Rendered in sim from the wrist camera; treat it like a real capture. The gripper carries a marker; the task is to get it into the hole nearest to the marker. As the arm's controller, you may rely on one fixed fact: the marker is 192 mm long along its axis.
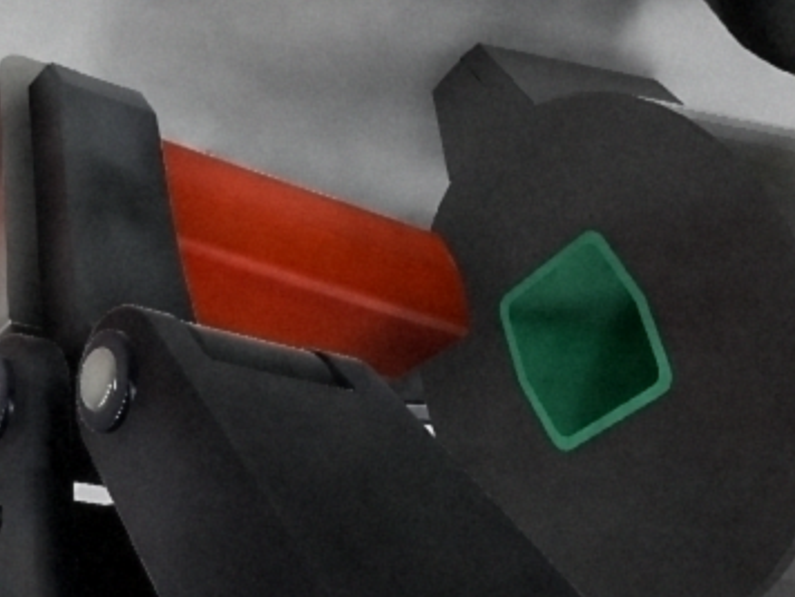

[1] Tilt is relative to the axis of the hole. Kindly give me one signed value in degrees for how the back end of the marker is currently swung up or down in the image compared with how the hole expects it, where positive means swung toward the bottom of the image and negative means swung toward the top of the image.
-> -8.3°

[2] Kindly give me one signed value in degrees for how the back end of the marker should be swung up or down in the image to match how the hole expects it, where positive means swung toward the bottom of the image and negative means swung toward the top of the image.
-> +8.3°

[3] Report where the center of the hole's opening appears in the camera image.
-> (577, 339)

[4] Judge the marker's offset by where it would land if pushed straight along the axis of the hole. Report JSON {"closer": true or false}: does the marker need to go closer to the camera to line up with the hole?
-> {"closer": true}

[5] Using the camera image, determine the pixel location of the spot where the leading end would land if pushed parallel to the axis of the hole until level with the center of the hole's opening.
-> (508, 315)

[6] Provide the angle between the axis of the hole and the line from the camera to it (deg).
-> 44.2°

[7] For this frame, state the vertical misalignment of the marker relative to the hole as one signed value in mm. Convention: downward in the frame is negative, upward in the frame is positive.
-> +2 mm

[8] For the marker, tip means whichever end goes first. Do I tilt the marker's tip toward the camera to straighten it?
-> Yes.

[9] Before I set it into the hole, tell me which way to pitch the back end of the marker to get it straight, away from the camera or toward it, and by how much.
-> Away from the camera by 5.8°
